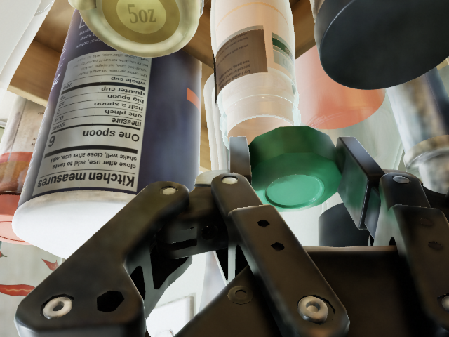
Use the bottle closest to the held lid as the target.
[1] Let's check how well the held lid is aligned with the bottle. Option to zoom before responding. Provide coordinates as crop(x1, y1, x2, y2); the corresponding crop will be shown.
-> crop(190, 30, 410, 250)
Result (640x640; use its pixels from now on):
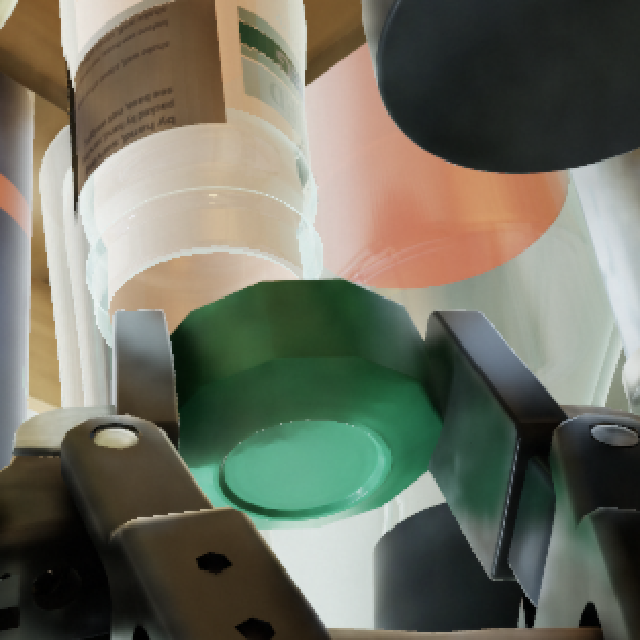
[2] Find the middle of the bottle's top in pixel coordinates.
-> [207, 315]
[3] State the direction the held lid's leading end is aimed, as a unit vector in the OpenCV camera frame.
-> [-0.02, -0.77, 0.64]
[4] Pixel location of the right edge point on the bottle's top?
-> [322, 303]
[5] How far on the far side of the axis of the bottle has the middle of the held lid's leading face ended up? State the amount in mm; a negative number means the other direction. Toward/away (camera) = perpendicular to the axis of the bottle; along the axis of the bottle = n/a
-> -0.1
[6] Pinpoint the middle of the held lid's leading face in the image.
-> [285, 376]
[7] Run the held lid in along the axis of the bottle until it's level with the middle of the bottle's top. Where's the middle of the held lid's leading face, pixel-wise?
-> [277, 307]
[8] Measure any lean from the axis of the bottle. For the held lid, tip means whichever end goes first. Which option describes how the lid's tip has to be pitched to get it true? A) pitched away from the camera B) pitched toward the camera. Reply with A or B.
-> B
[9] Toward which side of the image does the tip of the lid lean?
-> Left
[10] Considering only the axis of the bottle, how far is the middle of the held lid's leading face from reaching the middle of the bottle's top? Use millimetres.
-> 12.5 mm
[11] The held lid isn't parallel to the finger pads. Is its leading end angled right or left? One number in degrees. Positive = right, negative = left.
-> -0.6
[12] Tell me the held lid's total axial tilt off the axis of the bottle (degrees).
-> 9.1
